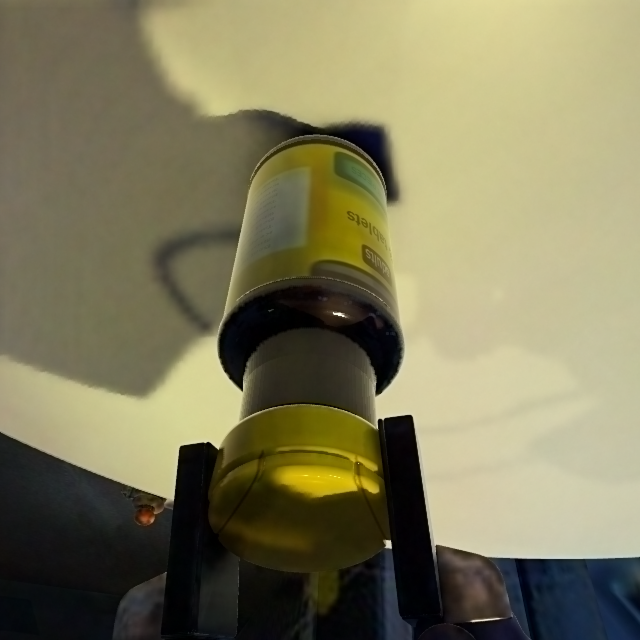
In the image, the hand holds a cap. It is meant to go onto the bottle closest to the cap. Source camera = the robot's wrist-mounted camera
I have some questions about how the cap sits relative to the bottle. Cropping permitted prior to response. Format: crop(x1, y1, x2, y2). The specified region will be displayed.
crop(170, 320, 450, 600)
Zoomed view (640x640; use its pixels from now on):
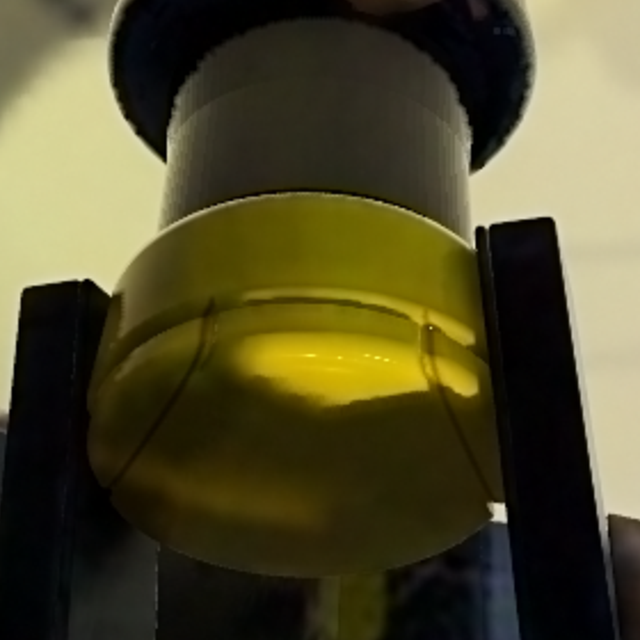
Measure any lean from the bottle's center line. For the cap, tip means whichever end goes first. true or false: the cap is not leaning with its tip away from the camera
false
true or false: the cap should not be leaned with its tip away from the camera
true
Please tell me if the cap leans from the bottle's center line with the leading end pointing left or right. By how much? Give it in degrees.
left, 1°
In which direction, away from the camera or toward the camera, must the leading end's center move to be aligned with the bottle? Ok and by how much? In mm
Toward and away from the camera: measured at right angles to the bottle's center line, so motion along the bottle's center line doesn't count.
toward, 2.1 mm
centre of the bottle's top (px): (313, 286)
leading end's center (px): (309, 329)
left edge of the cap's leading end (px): (109, 321)
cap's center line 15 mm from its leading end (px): (304, 466)
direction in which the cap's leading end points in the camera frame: [0.01, -0.62, 0.78]
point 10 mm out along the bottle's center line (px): (308, 377)
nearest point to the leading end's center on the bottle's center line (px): (311, 318)
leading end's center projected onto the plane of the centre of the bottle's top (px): (311, 297)
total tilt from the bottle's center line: 7°
